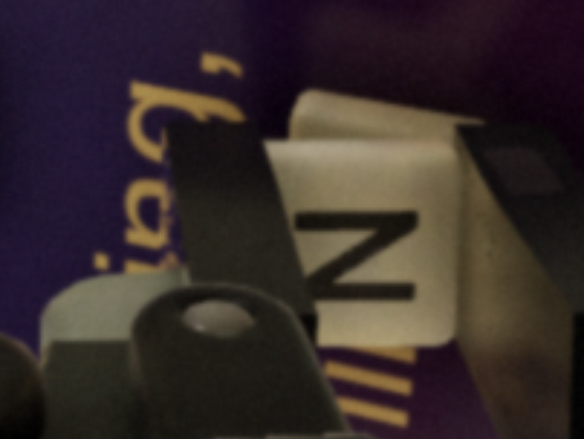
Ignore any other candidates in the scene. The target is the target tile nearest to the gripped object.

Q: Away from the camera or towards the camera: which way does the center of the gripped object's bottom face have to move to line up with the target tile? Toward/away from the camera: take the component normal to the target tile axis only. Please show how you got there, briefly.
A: Leading end at [347, 233], target tile at [381, 211]
Gap along the axis ≈ 6.2 mm
Pushed straight on, it lands at [359, 196]
Its miss has a component of 7.2 px towards the camera
Scale that way ≈ 8.46 px/mm
Offset = 7.2 / 8.46 = 0.9 mm
Answer: away
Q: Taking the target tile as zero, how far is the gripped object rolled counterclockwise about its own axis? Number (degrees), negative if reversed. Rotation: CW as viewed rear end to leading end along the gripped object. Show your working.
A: Across its leading end, its midline runs from [243, 234] to [451, 232]
Matched to the target tile, that would run from [243, 230] to [451, 237]
So it's rolled about 3° counterclockwise
Answer: 3
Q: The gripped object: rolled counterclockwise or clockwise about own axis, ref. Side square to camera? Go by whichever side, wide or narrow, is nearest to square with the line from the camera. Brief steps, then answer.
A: Across its leading end, its midline runs from [243, 234] to [451, 232]
Square to the camera, that would run from [249, 265] to [446, 201]
So it's rolled about 19° clockwise
Answer: clockwise
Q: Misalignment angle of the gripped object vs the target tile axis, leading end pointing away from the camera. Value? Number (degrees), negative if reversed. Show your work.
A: Leading end at [347, 233]
10 mm back along its center line: [365, 285]
If it were straight, that would be at [326, 299]
The difference has a component of 21.2 px towards the camera
At about 8.93 px/mm, that's 21.2 / 8.93 = 2.4 mm
Its rear end leans asin(2.4 / 10) = 14° that way, so its leading end points away from the camera
Answer: 14
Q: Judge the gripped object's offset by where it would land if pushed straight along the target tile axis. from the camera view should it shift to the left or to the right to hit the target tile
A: to the right
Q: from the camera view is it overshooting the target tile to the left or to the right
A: to the left
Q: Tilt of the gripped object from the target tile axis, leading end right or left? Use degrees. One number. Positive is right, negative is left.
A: -17
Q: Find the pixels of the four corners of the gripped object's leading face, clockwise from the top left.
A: [244, 139], [455, 137], [447, 326], [242, 327]
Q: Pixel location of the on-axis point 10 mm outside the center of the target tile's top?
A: [363, 273]
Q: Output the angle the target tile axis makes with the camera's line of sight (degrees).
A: 36°
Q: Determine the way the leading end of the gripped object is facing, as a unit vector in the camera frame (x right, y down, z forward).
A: [0.03, -0.26, 0.97]
